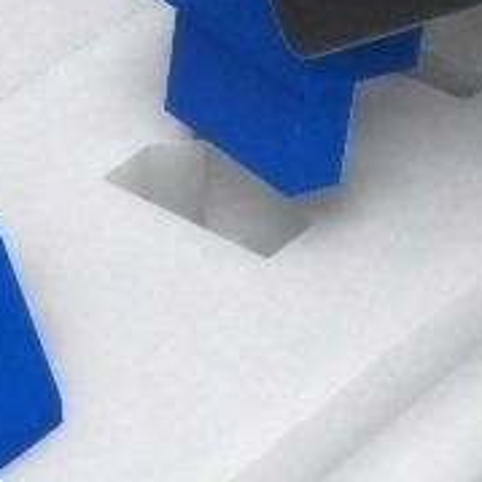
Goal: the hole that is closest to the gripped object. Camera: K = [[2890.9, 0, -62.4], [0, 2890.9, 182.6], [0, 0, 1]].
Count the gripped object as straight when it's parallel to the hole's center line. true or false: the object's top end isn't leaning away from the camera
false
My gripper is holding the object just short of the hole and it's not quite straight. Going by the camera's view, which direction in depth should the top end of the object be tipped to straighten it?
Toward the camera
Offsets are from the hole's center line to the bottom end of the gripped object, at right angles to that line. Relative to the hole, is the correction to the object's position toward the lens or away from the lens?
Away from the lens
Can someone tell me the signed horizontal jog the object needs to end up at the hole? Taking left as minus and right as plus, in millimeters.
-4 mm
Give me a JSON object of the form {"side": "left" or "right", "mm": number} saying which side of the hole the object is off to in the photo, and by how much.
{"side": "right", "mm": 4}
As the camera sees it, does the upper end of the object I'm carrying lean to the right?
Yes
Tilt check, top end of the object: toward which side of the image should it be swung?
Left
